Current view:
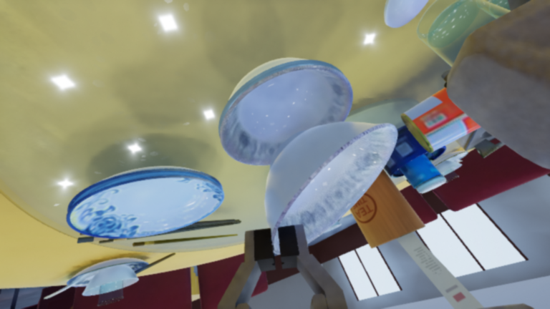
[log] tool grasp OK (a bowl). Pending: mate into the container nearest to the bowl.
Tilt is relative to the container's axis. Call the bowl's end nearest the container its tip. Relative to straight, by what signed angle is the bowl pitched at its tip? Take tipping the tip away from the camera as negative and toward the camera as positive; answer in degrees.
-4°
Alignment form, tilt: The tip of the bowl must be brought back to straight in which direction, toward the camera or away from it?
The tip must be brought back 4° toward the camera.
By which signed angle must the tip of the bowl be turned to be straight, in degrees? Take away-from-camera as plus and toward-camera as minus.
-4°
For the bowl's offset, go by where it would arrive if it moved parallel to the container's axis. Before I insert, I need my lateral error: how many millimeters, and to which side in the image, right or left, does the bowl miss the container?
6.8 mm, left
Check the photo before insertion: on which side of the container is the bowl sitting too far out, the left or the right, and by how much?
The left, 6.8 mm
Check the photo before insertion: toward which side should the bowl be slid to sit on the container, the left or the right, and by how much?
The right, 6.8 mm
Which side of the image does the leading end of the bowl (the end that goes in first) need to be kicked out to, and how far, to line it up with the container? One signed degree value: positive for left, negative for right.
-19°
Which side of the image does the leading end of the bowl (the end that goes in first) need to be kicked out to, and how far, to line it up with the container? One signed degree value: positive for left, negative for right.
-19°
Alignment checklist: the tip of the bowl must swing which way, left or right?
right
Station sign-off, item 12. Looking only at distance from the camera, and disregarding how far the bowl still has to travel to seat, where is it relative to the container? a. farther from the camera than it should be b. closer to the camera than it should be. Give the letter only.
a
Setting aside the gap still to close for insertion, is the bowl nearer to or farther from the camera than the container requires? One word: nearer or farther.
farther
